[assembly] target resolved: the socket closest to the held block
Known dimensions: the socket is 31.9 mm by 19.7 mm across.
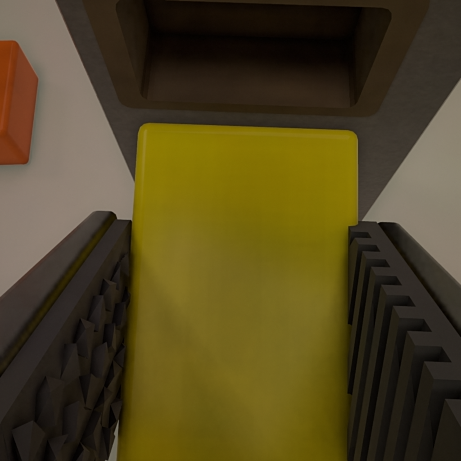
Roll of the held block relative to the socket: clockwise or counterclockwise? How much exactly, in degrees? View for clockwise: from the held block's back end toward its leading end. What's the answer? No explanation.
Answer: 1 deg clockwise

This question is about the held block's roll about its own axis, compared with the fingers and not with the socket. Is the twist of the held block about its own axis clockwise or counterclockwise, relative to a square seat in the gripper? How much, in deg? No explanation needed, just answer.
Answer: 1 deg clockwise

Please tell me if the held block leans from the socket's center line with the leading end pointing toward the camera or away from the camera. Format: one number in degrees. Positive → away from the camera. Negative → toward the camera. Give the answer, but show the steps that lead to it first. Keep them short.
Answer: If it were straight, the held block would be seen about 60° from end-on
It's seen about 72° from end-on
Its back end leans 72 - 60 = 12° away from the camera, so its leading end points toward the camera
Answer: -12

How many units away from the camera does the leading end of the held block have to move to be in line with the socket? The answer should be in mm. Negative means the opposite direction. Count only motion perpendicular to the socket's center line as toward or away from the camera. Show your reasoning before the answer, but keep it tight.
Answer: Leading end at (246, 143), socket at (250, 61)
Gap along the axis ≈ 6.7 mm
Pushed straight in, it lands at (248, 104)
Its miss has a component of 43.2 px away from the camera
Scale that way ≈ 4.39 px/mm
Offset = 43.2 / 4.39 = 9.8 mm
Answer: -9.8

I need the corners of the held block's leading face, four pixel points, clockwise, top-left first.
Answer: (136, 119), (360, 127), (333, 163), (155, 157)

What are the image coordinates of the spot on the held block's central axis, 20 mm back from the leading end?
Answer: (241, 282)

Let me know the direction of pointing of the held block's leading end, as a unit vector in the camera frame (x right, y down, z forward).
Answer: [0.04, -0.99, 0.15]

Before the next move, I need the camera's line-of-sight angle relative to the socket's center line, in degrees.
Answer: 51

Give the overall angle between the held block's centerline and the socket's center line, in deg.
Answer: 11

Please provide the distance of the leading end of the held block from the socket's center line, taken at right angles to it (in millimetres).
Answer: 9.8
